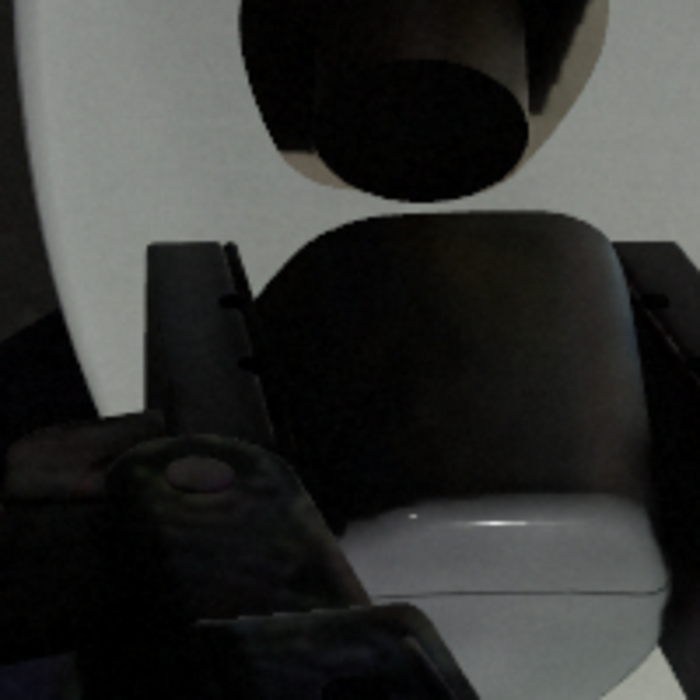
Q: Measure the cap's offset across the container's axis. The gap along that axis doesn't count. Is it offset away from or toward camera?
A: Away

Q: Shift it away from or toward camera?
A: Toward

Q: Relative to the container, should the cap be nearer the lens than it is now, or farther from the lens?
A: Nearer

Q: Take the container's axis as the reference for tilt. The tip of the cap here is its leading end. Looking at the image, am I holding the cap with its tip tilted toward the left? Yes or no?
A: Yes

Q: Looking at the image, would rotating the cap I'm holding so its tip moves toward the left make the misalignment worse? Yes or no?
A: Yes

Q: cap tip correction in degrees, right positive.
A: 8

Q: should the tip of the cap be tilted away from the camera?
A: yes

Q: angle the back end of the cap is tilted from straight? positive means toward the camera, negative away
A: -7°

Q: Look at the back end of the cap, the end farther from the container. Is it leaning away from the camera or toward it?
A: Away
